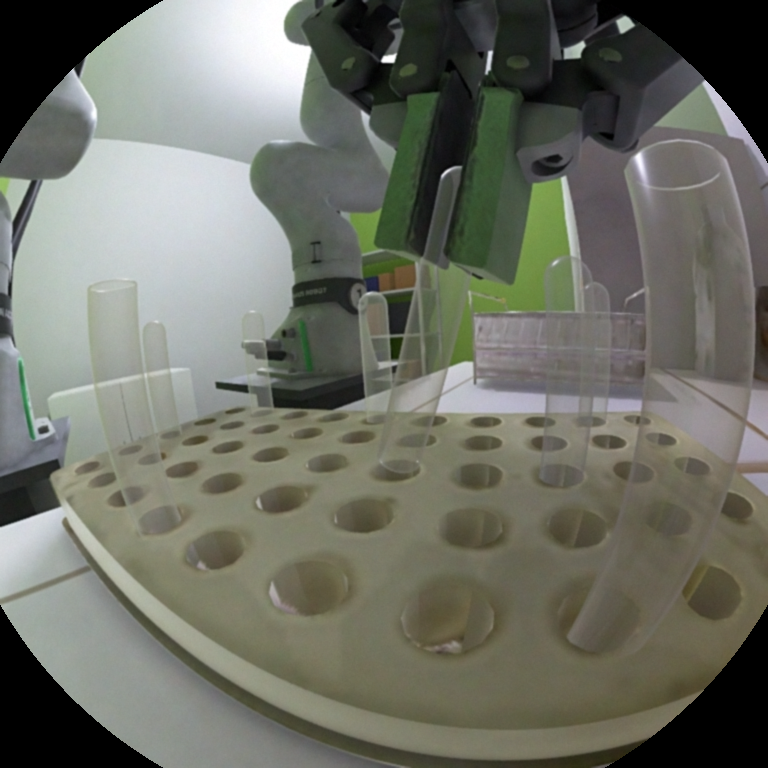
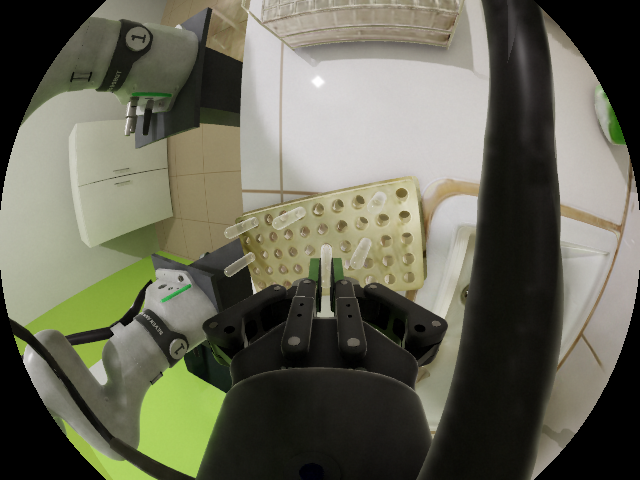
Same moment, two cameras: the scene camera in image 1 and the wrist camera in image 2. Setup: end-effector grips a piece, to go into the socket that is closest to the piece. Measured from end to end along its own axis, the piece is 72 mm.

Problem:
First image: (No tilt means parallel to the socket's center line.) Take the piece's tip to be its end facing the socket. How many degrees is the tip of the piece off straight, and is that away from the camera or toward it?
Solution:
10°, away from the camera
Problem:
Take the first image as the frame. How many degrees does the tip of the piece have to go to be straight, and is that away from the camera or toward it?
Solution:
10°, toward the camera
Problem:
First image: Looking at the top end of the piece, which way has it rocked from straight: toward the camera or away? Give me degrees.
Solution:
Toward the camera, 10°
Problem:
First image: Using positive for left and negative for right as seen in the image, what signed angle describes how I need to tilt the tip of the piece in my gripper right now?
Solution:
-15°
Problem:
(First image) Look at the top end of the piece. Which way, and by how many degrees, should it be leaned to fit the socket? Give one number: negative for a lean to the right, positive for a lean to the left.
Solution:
+15°
